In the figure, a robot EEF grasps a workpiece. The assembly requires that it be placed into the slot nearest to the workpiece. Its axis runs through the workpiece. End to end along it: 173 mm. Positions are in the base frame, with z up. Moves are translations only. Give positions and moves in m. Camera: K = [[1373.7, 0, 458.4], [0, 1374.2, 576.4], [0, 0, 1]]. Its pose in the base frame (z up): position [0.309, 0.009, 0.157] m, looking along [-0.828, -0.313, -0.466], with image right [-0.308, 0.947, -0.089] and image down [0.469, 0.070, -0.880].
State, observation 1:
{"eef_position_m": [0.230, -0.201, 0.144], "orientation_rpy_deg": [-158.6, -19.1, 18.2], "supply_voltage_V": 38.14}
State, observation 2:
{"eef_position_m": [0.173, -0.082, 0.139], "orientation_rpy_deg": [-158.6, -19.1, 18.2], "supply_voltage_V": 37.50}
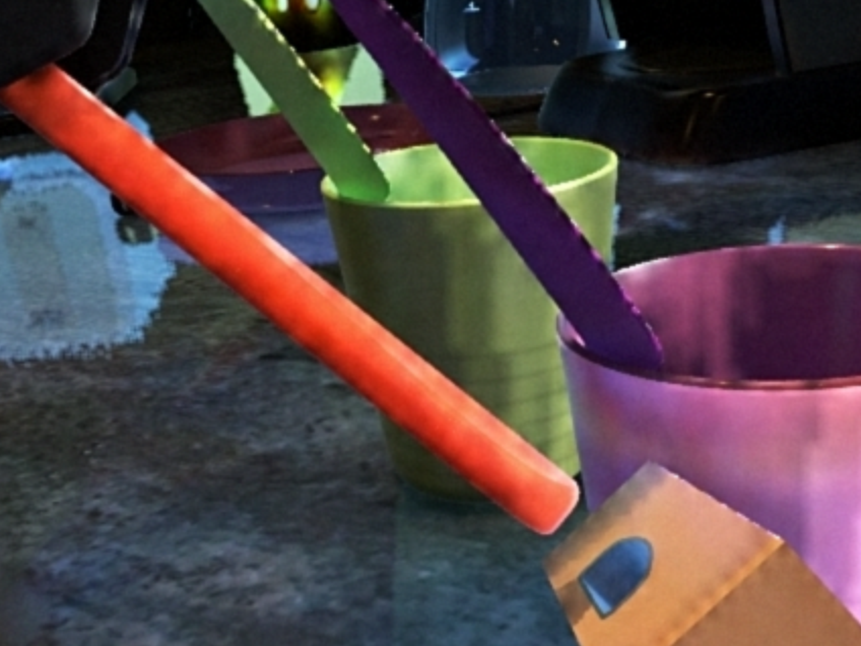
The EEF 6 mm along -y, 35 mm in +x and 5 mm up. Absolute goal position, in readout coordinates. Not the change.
[0.208, -0.088, 0.144]
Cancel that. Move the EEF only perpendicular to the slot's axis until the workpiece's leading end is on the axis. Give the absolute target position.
[0.173, -0.082, 0.139]
